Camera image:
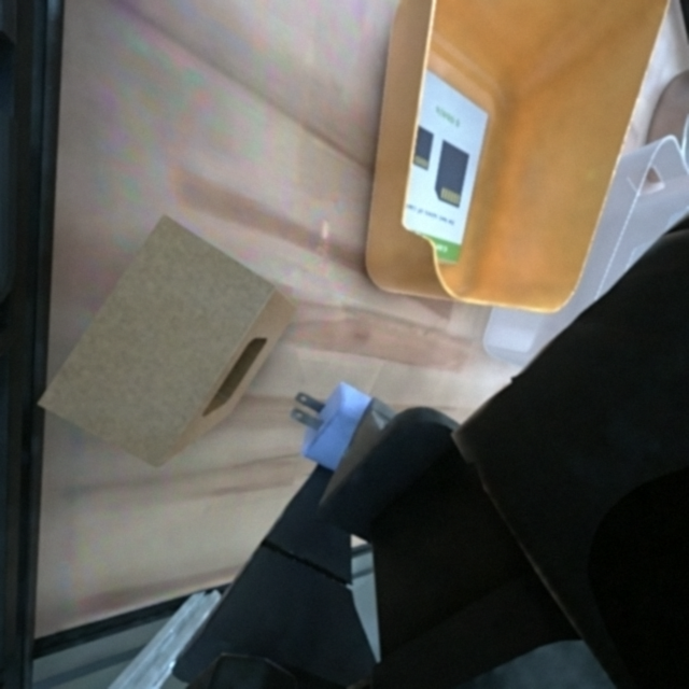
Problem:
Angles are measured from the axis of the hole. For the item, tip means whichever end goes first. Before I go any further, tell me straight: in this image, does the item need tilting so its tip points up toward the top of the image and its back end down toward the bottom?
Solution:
Yes

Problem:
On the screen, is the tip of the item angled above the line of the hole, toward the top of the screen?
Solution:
No

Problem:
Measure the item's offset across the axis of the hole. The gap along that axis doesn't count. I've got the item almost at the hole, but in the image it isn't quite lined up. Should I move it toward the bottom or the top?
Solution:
bottom

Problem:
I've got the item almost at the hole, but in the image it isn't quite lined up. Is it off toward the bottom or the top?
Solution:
top

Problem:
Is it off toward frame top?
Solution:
Yes

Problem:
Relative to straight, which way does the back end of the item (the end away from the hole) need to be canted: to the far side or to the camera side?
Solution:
Camera side

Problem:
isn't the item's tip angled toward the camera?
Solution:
yes

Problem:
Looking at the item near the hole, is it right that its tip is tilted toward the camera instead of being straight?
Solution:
Yes

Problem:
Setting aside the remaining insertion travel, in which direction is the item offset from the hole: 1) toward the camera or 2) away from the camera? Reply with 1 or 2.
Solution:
2

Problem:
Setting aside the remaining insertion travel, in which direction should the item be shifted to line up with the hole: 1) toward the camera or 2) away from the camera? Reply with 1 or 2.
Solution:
1
